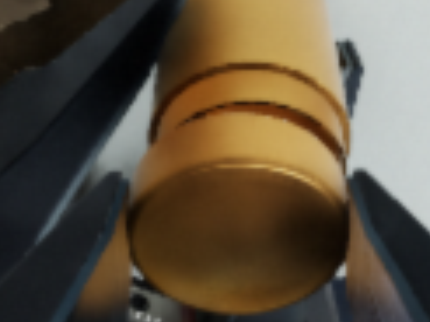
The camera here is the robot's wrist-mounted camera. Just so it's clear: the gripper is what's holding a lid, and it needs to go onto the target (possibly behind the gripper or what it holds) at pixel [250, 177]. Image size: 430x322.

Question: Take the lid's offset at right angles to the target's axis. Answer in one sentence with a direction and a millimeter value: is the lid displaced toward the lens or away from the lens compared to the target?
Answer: It is displaced 1.5 mm away from the lens.

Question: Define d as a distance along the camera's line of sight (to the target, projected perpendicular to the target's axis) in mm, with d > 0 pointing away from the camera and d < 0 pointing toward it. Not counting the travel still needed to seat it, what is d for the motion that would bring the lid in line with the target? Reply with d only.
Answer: -1.5

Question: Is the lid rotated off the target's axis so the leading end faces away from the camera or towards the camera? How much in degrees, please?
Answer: Away, 2°

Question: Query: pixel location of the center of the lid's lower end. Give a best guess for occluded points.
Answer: [238, 198]

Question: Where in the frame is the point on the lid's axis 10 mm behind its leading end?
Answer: [238, 245]

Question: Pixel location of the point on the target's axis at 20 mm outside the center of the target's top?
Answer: [251, 276]

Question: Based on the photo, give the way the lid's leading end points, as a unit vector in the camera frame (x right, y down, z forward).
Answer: [0.06, -0.65, 0.75]

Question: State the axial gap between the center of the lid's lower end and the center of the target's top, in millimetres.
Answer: 3.1 mm

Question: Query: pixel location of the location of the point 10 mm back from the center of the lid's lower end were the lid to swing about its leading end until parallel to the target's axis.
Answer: [238, 246]

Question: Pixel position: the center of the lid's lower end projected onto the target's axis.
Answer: [250, 191]

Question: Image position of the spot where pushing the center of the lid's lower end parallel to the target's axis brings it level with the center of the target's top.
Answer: [238, 184]
